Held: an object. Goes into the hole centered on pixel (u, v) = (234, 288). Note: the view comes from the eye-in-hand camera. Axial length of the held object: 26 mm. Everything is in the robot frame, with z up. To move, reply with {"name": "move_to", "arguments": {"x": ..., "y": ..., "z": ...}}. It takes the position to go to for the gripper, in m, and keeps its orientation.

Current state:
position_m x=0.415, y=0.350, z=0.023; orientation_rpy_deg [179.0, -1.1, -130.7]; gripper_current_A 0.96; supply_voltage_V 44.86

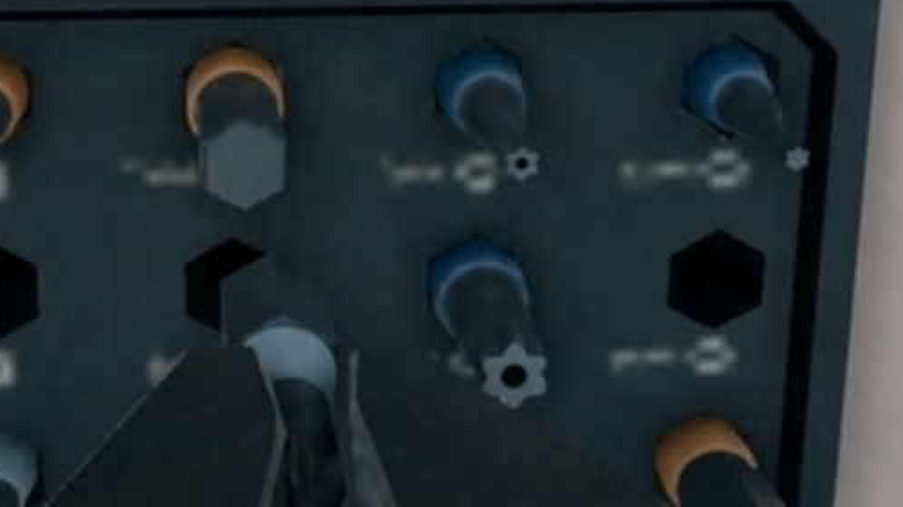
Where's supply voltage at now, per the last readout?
44.86 V
